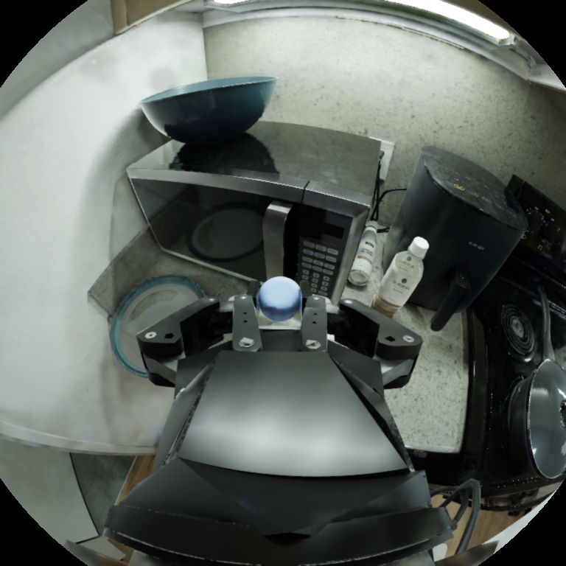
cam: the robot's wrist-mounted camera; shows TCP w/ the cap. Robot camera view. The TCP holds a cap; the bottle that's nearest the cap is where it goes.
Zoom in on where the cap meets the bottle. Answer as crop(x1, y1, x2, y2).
crop(240, 260, 340, 360)
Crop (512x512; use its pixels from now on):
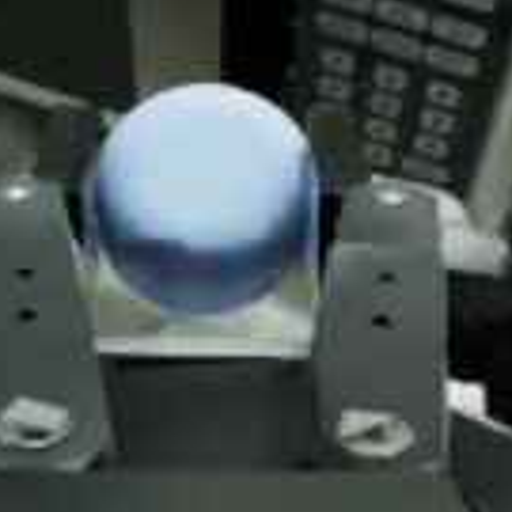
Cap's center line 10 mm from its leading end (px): [205, 187]
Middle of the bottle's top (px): [206, 385]
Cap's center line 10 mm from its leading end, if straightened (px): [204, 181]

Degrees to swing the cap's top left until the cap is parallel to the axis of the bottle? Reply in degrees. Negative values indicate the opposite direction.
0

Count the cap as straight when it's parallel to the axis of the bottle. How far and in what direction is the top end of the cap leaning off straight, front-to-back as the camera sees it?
6° toward the camera

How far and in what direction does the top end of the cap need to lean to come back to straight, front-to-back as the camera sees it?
6° away from the camera
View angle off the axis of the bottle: 24°
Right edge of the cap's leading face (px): [312, 217]
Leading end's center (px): [205, 217]
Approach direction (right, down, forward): [-0.01, 0.60, 0.80]

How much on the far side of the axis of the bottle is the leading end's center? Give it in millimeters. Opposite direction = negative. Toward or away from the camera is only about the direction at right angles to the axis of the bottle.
12.3

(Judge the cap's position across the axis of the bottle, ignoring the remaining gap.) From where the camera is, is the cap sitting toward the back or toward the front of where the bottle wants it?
back
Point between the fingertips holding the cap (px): [204, 165]
